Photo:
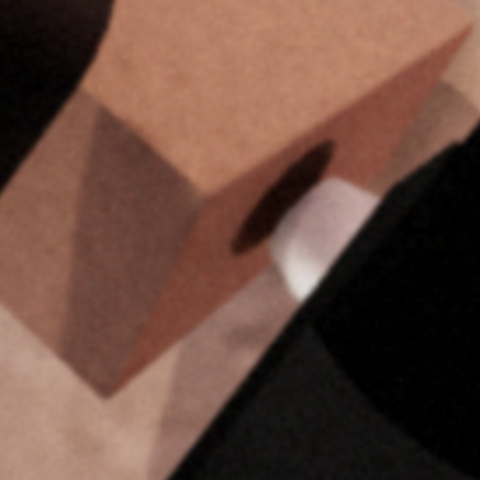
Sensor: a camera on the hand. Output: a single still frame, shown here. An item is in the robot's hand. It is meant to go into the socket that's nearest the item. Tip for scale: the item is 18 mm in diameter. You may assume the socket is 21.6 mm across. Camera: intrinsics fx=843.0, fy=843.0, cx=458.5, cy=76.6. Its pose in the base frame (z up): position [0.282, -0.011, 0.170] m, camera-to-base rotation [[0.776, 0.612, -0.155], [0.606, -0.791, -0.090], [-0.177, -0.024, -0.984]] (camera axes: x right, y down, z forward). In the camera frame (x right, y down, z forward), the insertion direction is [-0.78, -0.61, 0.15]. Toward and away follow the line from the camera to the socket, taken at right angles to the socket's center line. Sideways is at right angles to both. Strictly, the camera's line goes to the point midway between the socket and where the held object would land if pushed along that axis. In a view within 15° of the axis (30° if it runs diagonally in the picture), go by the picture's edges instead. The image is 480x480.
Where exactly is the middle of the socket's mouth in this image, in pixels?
(284, 198)
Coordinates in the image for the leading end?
(305, 215)
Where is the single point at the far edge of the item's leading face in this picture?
(317, 225)
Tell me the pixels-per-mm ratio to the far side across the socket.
1.5
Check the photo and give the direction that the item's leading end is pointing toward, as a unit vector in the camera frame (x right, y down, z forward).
[-0.75, -0.60, 0.28]
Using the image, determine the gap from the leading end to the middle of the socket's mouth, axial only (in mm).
4.0 mm
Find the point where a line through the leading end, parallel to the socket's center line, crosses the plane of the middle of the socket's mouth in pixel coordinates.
(284, 197)
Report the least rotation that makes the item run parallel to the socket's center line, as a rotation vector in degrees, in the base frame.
[0, 7, 0]
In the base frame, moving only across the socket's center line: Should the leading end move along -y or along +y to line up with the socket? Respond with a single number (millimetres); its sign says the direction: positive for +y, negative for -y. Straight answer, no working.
-0.1
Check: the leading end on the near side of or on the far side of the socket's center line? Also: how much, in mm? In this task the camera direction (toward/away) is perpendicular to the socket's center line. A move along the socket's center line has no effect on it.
Hard to tell from this view: somewhere between 7.0 mm to the near side and 3.0 mm to the far side. I'd look again from closer, or from another side.
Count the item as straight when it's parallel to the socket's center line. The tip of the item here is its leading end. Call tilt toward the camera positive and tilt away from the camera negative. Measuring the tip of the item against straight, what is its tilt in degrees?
-7°
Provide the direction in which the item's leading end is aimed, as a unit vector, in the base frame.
[-0.99, 0.00, -0.13]
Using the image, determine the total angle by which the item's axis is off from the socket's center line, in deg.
7°
